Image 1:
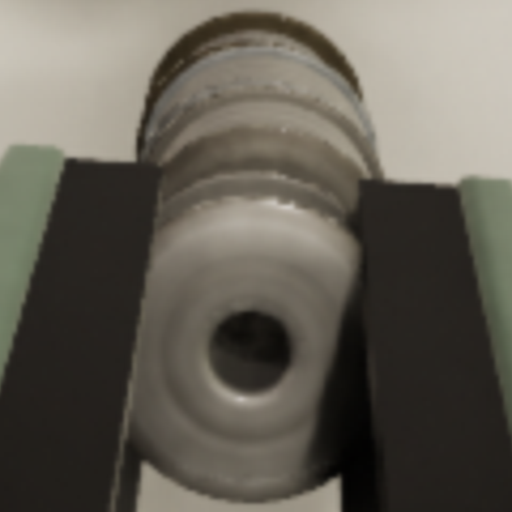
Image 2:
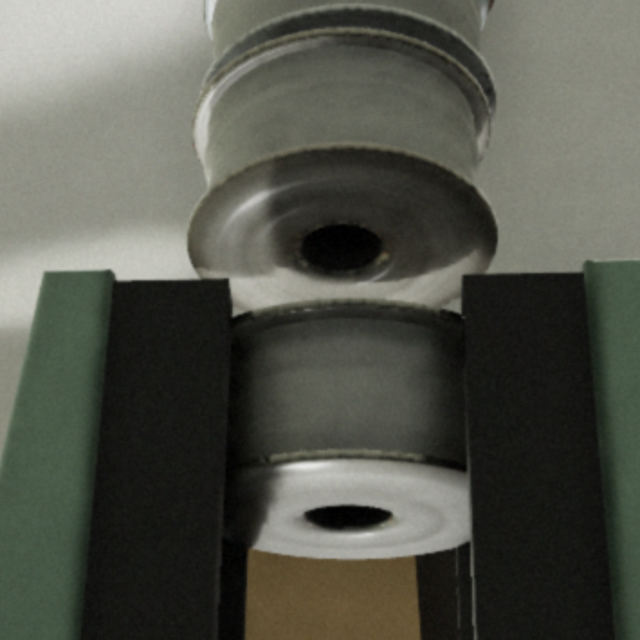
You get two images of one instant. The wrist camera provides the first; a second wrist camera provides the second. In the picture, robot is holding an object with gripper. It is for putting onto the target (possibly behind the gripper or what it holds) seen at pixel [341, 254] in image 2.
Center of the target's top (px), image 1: (259, 257)
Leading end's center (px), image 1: (250, 309)
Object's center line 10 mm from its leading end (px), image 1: (250, 346)
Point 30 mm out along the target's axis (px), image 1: (249, 440)
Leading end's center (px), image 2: (348, 354)
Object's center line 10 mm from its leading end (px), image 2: (348, 495)
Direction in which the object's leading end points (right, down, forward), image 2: [0.03, -0.94, 0.34]
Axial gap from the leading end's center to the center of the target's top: 8.7 mm
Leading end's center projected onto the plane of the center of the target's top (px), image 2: (347, 249)
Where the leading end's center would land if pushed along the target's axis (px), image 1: (253, 263)

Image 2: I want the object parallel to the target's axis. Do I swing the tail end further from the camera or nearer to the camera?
Nearer

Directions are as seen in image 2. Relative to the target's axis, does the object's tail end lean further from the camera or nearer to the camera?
Further

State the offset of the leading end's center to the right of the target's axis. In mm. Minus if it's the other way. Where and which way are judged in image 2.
0.4

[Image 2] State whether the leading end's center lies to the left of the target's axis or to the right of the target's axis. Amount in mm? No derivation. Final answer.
0.4 mm right
